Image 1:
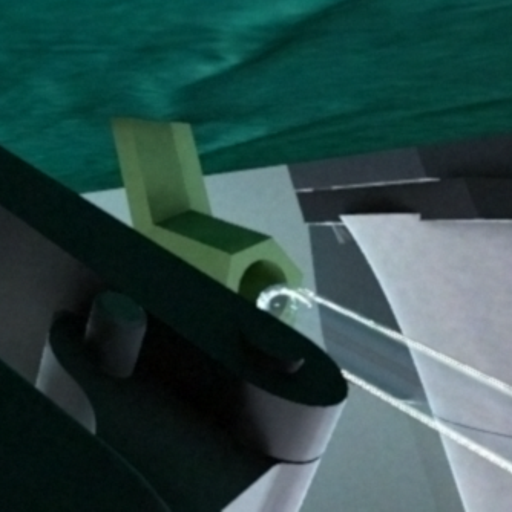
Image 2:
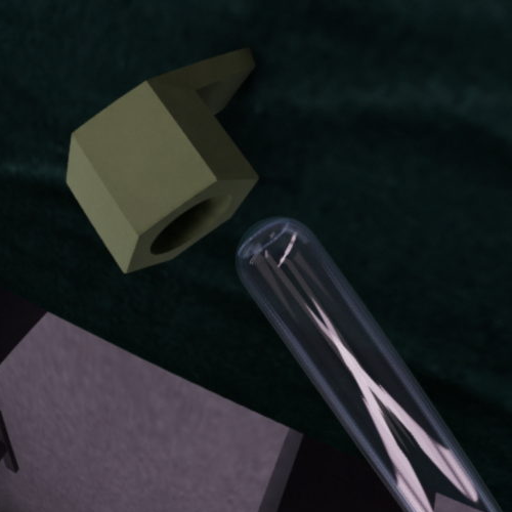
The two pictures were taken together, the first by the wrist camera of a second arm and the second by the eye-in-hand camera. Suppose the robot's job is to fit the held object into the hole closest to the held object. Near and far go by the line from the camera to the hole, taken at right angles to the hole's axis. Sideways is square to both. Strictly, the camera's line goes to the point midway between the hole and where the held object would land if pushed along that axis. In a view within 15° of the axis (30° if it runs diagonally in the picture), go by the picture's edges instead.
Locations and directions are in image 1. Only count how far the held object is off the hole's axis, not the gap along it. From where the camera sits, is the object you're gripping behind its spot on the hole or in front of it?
In front
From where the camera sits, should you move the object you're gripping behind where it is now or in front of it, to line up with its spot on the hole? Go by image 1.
Behind
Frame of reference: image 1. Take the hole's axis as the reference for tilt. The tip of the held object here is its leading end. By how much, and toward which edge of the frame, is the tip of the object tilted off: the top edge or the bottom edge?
5° toward the top edge
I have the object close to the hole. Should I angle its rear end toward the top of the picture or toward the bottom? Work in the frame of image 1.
Top
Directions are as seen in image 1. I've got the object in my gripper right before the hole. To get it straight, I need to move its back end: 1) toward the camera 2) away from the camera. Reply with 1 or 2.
2
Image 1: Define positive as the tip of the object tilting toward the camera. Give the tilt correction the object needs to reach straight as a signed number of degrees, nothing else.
2
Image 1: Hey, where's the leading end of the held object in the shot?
[266, 301]
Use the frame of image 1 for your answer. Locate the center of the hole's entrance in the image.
[263, 292]
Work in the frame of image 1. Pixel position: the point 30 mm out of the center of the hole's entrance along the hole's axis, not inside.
[367, 335]
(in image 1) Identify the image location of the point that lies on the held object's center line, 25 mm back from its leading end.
[353, 346]
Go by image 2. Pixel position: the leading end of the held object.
[254, 226]
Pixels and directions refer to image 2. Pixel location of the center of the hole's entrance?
[191, 224]
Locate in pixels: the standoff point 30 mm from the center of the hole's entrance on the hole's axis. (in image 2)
[262, 326]
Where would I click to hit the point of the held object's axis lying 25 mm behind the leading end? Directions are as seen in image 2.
[319, 317]
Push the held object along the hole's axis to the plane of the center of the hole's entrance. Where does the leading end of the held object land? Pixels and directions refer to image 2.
[228, 188]
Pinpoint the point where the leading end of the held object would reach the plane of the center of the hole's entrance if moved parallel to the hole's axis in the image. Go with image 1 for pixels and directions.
[233, 286]
